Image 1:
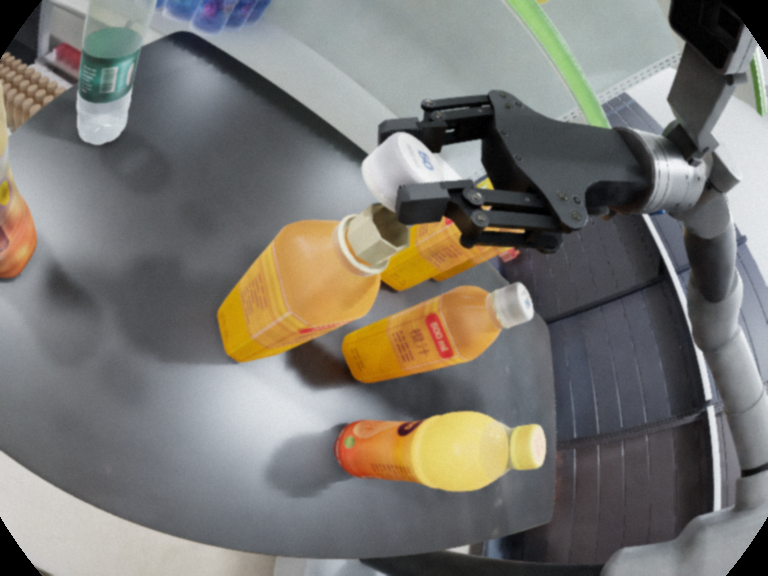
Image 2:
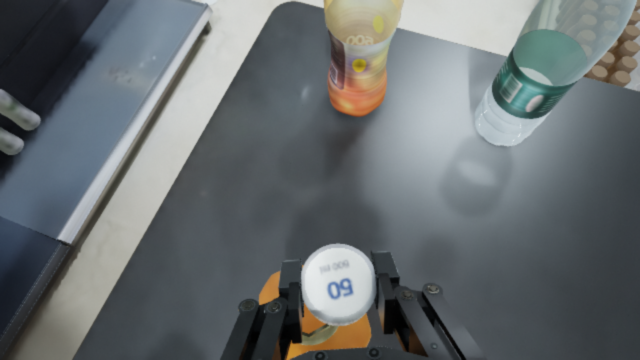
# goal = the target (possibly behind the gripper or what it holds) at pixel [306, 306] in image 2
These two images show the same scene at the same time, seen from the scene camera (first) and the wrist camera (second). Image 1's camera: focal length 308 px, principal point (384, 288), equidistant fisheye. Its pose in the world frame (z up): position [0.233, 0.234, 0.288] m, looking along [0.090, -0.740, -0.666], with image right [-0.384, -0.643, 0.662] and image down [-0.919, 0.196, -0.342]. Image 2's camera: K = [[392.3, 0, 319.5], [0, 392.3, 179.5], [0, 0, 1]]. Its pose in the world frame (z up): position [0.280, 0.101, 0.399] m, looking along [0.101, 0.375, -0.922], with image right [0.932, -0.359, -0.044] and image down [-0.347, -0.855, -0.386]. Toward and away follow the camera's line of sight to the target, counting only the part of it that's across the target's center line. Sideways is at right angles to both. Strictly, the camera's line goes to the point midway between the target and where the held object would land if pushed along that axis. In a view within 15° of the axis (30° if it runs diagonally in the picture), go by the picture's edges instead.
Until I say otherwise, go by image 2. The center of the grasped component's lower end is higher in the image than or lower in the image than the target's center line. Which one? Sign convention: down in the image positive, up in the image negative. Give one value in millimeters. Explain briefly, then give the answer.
Leading end at (338, 288), target at (306, 306)
Gap along the axis ≈ 9.4 mm
Pushed straight on, it lands at (338, 290)
Its miss has a component of 15.8 px up in the image
Scale that way ≈ 2.19 px/mm
Offset = 15.8 / 2.19 = 7.2 mm
Answer: -7.2
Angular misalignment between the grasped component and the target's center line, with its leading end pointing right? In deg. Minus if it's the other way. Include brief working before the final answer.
Leading end at (338, 288)
20 mm back along its center line: (338, 281)
If it were straight, that would be at (338, 281)
The difference has a component of 0.3 px right
At about 2.45 px/mm, that's 0.3 / 2.45 = 0.1 mm
Its tail end leans asin(0.1 / 20) = 0° that way
Answer: 0
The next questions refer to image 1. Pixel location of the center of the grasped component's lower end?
(389, 184)
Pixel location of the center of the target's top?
(391, 225)
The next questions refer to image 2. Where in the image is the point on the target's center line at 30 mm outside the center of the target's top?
(301, 300)
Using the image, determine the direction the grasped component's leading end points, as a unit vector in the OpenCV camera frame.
[0.04, 0.39, 0.92]
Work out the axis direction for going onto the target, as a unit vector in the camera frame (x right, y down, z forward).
[0.04, 0.39, 0.92]
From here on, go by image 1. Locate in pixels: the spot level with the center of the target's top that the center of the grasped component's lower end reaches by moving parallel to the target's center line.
(375, 195)
